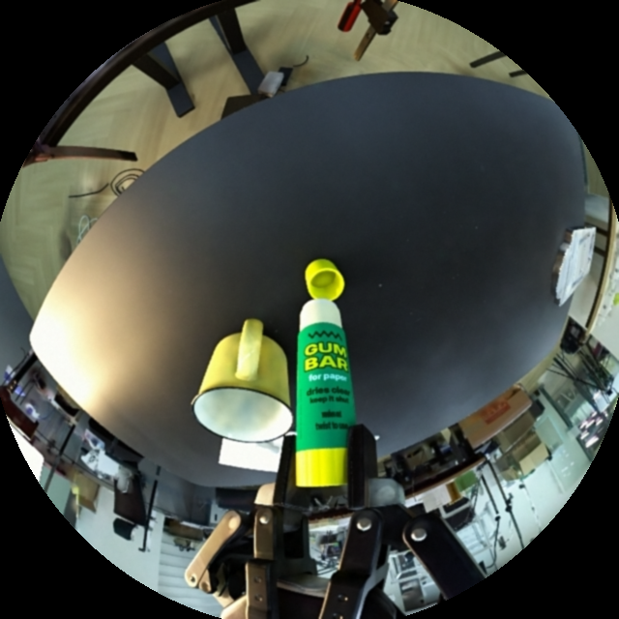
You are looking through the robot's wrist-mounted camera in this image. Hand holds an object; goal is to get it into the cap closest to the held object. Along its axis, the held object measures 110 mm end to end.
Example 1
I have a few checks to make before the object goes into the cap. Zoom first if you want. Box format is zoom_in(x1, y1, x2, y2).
zoom_in(220, 220, 450, 450)
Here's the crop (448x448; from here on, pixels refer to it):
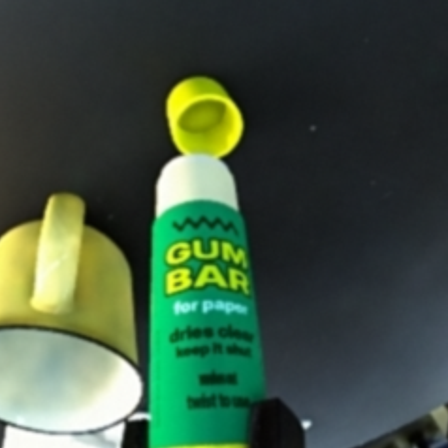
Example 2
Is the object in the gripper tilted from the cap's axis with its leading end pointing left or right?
Right
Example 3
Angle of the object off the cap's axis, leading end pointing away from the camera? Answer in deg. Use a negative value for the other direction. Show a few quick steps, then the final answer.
Leading end at (195, 177)
50 mm back along its center line: (203, 302)
If it were straight, that would be at (221, 271)
The difference has a component of 29.0 px away from the camera
At about 2.52 px/mm, that's 29.0 / 2.52 = 11.5 mm
Its tail end leans asin(11.5 / 50) = 13° that way, so its leading end points towards the camera
Final answer: -13
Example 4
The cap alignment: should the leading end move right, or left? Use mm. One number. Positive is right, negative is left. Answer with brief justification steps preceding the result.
Leading end at (195, 177), cap at (207, 128)
Gap along the axis ≈ 35.2 mm
Pushed straight in, it lands at (183, 137)
Its miss has a component of 25.4 px left
Scale that way ≈ 2.32 px/mm
Offset = 25.4 / 2.32 = 10.9 mm
Final answer: 10.9
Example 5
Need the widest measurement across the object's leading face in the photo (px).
69 px
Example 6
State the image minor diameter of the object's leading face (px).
48 px
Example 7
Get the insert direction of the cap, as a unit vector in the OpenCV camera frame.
[-0.10, -0.49, 0.87]
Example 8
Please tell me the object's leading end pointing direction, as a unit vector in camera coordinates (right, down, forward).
[-0.01, -0.71, 0.70]
